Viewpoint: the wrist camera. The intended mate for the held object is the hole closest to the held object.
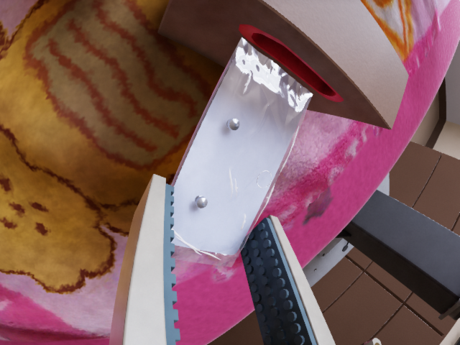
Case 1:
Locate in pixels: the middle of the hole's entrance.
x=298, y=67

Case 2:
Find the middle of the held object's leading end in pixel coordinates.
x=281, y=67

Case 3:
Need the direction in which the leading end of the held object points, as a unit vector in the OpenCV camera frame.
[0.42, -0.90, -0.07]

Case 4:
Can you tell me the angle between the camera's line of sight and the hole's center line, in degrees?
68

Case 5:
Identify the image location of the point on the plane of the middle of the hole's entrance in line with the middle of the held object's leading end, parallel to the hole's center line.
x=282, y=64

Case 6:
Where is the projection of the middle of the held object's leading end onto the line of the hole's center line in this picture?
x=297, y=70

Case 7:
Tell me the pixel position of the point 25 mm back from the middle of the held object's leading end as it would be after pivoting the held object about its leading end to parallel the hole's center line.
x=253, y=126

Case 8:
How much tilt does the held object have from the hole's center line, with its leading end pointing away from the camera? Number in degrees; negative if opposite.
6

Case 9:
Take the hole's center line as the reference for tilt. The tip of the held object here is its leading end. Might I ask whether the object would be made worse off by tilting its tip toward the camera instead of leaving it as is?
No

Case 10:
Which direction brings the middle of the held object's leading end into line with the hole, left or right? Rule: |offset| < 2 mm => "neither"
right

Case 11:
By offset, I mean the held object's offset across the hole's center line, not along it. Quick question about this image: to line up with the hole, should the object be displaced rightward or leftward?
It should be displaced rightward.

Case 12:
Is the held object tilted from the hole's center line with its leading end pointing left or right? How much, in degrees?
1° left

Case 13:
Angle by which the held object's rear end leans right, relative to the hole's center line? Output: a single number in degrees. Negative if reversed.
1

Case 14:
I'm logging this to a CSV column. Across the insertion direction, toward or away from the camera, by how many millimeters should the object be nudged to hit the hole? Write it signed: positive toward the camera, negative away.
4.5

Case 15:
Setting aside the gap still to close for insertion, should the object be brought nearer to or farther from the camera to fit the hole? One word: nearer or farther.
nearer
